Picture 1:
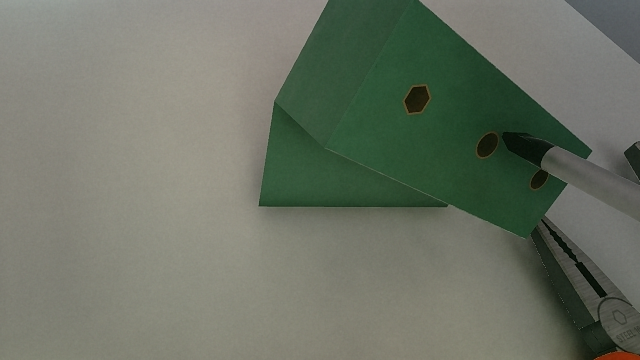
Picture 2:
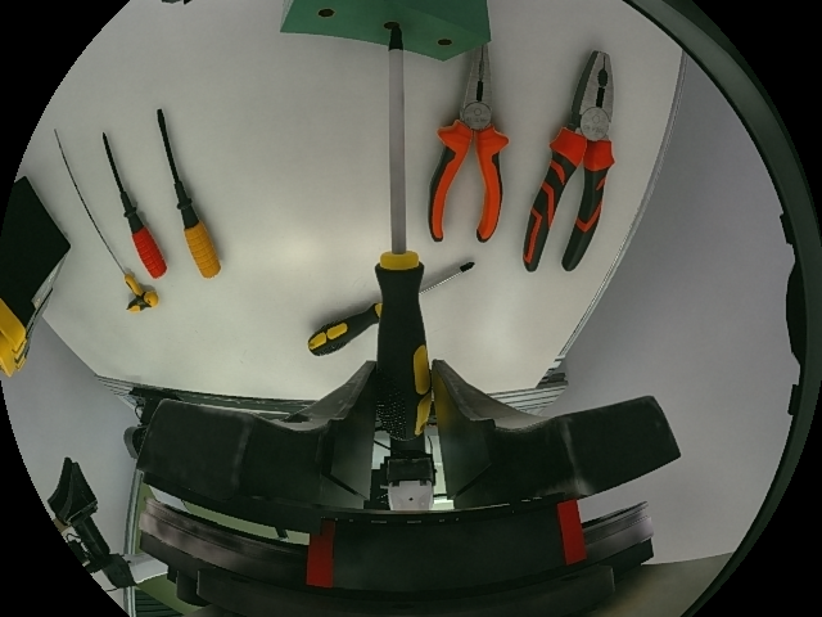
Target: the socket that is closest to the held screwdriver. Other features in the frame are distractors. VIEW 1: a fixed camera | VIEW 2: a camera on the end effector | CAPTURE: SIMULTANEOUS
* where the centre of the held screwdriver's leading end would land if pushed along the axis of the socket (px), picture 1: (495, 130)
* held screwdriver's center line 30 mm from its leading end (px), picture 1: (614, 191)

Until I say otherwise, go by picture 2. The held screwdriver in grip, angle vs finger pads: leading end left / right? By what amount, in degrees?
0°

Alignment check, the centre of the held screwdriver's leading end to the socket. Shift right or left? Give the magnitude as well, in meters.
left, 0.0017 m
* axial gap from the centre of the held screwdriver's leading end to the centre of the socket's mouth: 0.0030 m
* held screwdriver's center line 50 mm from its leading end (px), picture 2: (396, 127)
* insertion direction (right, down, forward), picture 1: [-0.41, -0.46, 0.79]
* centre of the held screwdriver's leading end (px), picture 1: (504, 134)

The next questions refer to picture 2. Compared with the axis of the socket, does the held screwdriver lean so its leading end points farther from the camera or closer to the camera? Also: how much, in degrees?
closer, 1°
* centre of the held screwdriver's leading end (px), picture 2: (395, 26)
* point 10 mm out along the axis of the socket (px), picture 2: (391, 42)

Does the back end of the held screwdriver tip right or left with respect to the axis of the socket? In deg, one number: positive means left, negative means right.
0
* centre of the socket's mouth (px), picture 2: (391, 25)
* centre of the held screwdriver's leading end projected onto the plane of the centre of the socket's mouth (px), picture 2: (395, 21)
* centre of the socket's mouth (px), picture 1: (487, 145)
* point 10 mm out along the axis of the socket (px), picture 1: (516, 161)

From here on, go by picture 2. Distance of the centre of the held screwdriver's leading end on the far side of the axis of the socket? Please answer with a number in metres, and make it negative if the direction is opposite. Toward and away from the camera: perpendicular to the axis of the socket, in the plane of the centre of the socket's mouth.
-0.0040

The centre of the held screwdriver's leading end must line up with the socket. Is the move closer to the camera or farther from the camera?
farther
